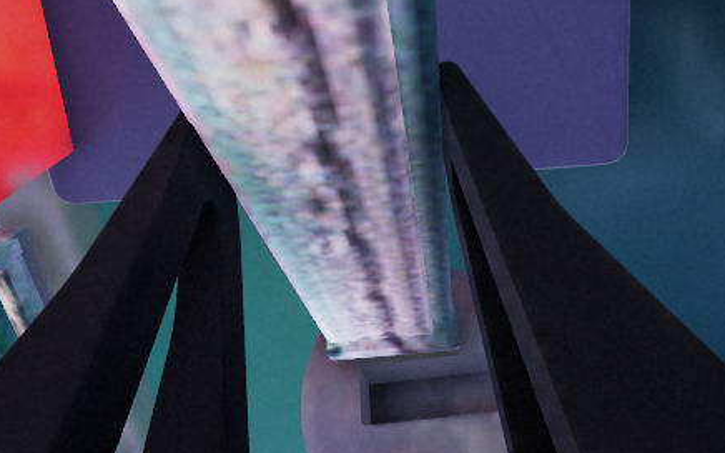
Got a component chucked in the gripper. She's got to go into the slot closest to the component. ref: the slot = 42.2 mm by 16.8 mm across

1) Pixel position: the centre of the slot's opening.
(428, 387)

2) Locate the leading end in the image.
(392, 332)

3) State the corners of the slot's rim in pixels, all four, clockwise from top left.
(358, 366), (493, 351), (505, 411), (361, 426)

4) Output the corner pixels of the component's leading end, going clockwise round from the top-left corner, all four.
(330, 315), (452, 304), (459, 350), (330, 361)

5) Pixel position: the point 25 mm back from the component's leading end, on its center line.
(383, 302)

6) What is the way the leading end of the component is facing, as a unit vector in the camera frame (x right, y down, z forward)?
[0.15, 0.63, 0.76]

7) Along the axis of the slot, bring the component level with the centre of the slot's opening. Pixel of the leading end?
(395, 341)

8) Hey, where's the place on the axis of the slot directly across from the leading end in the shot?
(426, 379)

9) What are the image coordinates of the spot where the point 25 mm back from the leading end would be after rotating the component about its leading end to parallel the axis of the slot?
(380, 297)

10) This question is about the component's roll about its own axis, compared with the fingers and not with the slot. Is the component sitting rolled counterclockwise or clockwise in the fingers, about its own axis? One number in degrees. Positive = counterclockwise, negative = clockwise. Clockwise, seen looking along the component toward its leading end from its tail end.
-2.2

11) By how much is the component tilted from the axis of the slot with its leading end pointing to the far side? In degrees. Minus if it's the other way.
3.4

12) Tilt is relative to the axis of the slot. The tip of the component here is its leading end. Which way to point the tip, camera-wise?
Toward the camera.

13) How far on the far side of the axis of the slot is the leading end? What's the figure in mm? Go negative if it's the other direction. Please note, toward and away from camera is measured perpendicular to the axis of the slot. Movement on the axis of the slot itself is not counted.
16.5

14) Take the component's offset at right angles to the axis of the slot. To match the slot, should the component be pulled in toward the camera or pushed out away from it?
Pulled in

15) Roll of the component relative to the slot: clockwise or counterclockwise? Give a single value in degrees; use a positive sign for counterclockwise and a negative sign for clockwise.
-1.2

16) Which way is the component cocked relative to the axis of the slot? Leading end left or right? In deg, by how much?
0.9° left
